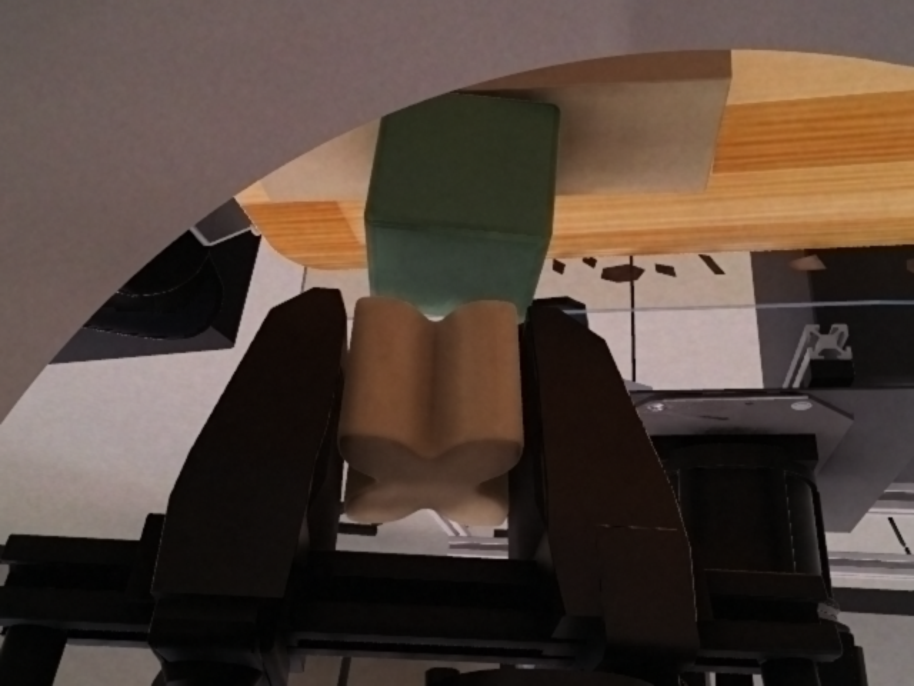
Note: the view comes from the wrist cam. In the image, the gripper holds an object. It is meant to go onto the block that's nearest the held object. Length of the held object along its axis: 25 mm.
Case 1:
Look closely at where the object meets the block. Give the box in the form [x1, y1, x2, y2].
[170, 120, 630, 580]
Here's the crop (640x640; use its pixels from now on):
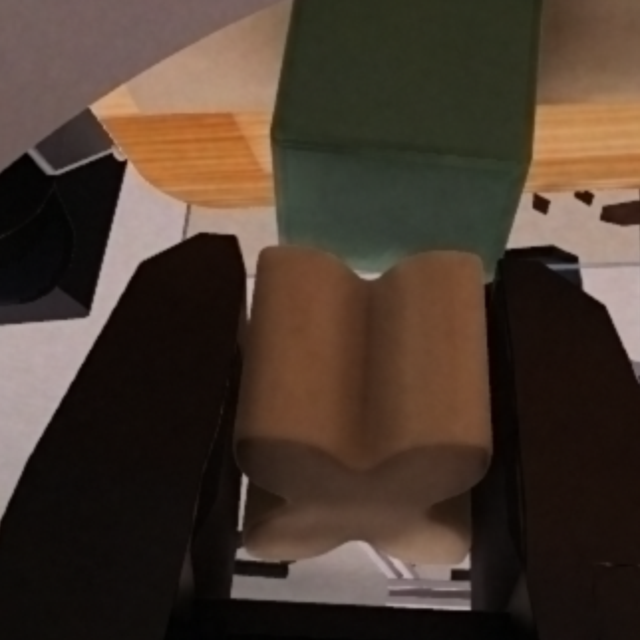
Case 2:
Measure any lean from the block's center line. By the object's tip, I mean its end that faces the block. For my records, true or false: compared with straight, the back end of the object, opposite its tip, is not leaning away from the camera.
True
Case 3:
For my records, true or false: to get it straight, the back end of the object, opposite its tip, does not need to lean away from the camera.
False
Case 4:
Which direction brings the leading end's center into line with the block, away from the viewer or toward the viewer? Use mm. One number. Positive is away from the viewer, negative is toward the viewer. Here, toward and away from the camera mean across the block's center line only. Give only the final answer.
0
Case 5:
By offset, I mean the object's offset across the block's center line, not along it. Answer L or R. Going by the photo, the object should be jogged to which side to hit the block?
R
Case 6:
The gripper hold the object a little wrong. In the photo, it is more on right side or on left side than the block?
Left side
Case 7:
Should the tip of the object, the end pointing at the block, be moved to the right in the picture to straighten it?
Yes
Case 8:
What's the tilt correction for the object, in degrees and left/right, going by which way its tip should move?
3° right
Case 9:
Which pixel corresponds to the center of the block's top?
[391, 222]
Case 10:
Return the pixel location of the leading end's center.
[367, 317]
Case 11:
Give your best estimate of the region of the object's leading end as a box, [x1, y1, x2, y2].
[256, 236, 486, 386]
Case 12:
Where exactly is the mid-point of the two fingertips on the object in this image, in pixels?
[367, 313]
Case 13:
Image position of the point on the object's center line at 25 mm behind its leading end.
[359, 508]
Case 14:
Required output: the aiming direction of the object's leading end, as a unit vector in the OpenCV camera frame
[0.01, -0.76, 0.65]
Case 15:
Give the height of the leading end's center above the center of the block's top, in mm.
13 mm
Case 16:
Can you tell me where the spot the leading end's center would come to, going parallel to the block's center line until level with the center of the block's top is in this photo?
[378, 220]
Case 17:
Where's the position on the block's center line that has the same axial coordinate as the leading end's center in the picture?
[380, 319]
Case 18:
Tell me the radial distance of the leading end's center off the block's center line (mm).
2 mm
